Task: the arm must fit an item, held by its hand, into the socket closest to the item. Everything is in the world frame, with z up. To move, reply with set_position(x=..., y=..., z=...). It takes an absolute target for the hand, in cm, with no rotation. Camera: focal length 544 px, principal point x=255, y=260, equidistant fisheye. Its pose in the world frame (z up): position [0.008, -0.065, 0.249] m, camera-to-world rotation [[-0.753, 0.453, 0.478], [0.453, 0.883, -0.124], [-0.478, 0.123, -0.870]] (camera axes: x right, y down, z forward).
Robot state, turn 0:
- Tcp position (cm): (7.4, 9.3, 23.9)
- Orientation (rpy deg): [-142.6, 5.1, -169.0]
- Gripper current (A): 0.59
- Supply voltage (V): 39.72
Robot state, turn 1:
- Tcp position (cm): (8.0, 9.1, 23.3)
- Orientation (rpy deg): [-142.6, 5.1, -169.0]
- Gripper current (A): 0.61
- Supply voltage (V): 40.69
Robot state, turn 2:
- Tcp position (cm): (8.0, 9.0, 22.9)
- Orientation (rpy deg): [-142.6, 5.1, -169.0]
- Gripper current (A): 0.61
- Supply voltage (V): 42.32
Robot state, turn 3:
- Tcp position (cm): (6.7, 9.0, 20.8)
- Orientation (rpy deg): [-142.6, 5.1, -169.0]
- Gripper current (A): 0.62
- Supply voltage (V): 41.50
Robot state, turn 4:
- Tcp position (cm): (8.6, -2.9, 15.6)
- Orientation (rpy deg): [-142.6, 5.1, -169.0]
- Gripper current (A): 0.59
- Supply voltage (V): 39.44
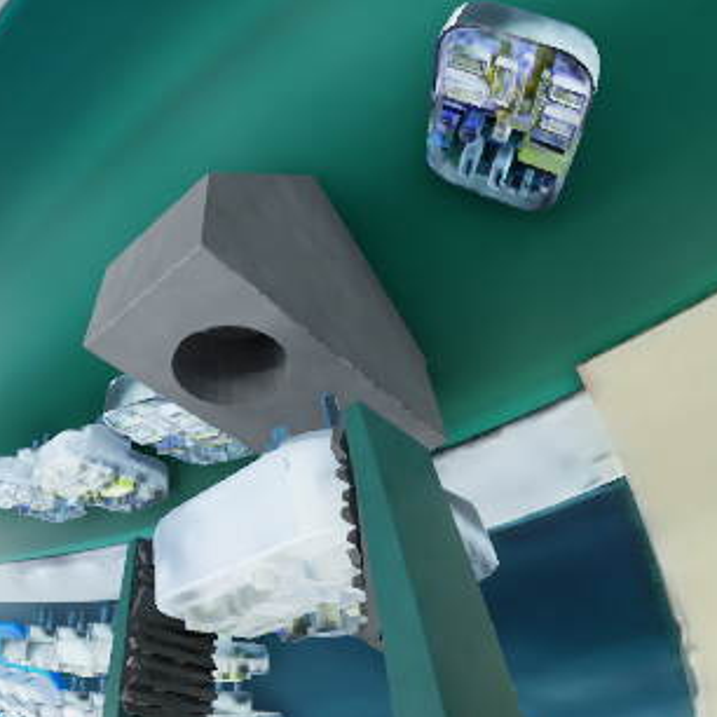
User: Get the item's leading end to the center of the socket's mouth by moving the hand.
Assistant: set_position(x=11.0, y=-4.9, z=14.6)
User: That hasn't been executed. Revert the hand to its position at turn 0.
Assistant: set_position(x=7.4, y=9.3, z=23.9)
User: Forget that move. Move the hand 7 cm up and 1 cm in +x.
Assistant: set_position(x=9.6, y=-2.9, z=22.6)
